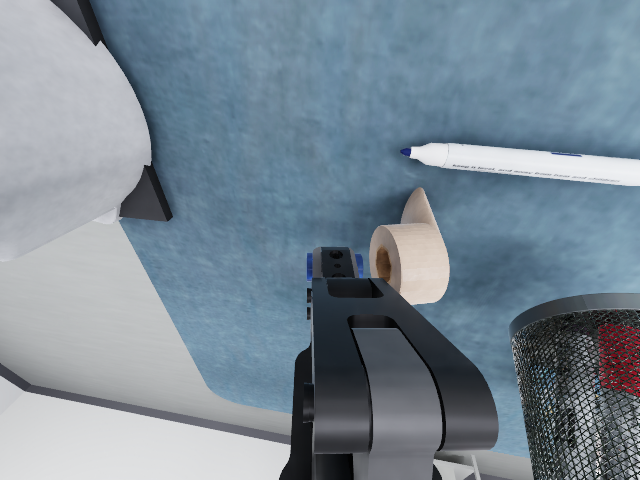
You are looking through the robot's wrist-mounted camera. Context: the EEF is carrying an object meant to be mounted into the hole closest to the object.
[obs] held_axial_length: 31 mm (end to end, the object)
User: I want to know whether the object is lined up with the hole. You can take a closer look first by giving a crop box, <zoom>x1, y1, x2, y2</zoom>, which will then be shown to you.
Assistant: <zoom>290, 190, 430, 330</zoom>
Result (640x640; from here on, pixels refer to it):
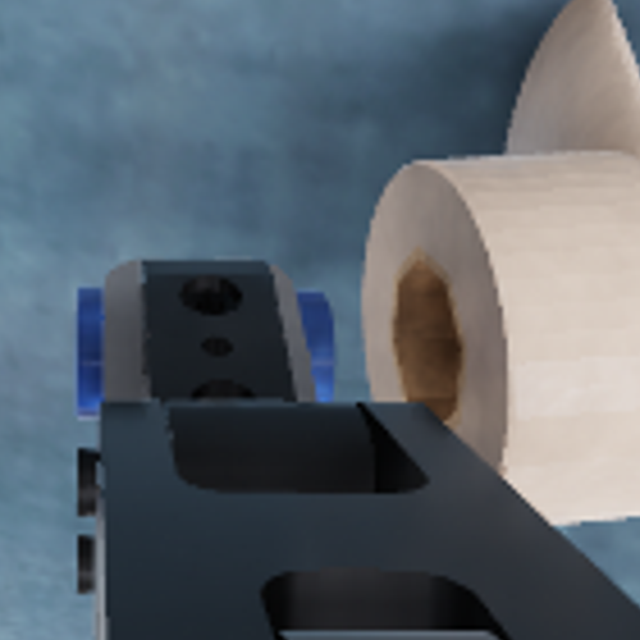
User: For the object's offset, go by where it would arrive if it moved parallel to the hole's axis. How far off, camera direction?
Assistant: 3.8 mm too far from the camera.
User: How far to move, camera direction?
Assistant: 3.8 mm toward the camera.
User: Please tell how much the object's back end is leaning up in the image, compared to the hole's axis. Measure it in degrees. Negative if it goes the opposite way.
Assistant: +4
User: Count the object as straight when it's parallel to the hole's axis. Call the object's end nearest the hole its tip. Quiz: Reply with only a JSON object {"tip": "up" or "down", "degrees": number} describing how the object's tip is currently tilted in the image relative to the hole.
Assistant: {"tip": "down", "degrees": 4}
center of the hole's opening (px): [424, 345]
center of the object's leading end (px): [323, 352]
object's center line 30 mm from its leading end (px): [85, 352]
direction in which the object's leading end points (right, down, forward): [1.00, 0.00, 0.05]
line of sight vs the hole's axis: 68°
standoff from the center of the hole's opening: 12.0 mm
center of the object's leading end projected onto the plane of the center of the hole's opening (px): [413, 345]
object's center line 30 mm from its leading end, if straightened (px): [87, 370]
